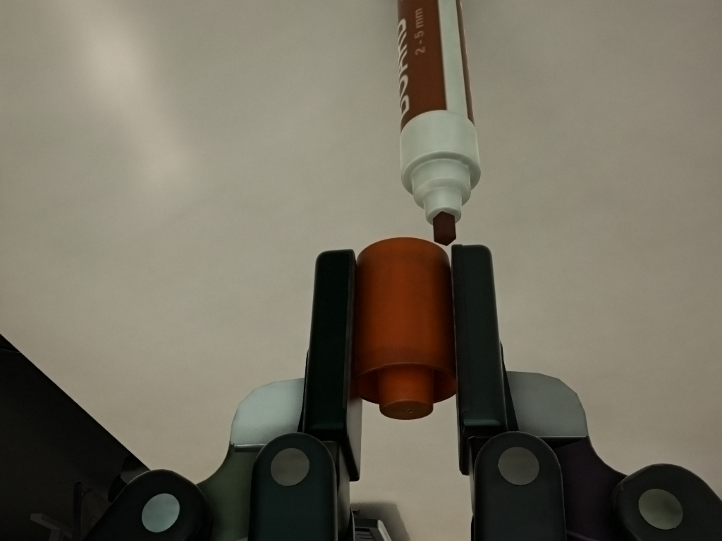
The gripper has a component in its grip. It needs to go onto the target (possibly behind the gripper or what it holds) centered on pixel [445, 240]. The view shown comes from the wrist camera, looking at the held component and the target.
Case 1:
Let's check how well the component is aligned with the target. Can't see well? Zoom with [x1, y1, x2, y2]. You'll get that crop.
[220, 170, 480, 430]
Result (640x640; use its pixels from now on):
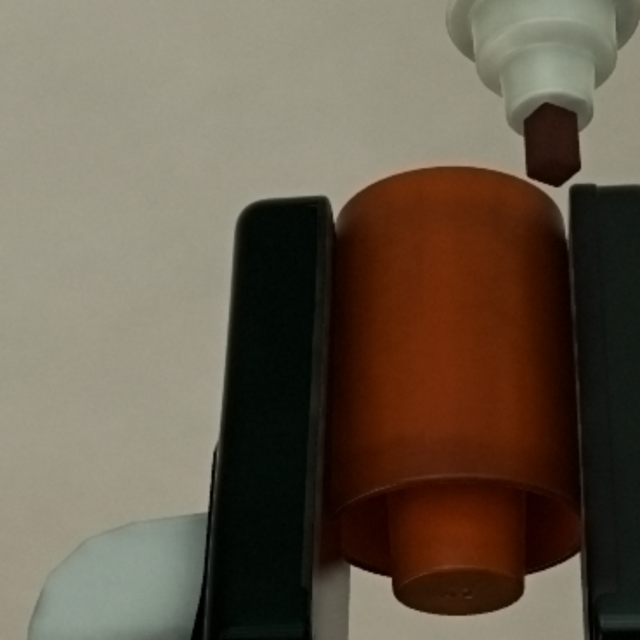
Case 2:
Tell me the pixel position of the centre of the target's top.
[554, 174]
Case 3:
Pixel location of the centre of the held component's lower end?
[448, 228]
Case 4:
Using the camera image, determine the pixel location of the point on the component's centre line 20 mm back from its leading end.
[455, 460]
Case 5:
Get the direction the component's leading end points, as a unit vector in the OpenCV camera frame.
[0.01, -0.85, 0.53]
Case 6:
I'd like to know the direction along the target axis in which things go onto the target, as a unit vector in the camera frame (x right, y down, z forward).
[0.01, -0.85, 0.53]
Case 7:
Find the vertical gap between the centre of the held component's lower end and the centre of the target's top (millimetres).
10.8 mm
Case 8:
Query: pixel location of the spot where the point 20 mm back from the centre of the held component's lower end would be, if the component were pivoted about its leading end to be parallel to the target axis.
[455, 460]
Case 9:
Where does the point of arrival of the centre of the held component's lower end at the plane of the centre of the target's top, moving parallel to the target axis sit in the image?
[445, 117]
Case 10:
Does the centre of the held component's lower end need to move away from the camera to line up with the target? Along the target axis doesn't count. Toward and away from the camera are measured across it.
Yes
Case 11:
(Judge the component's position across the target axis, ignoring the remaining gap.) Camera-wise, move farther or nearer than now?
Farther
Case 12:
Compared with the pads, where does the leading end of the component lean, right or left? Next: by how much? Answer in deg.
Left, 1 deg
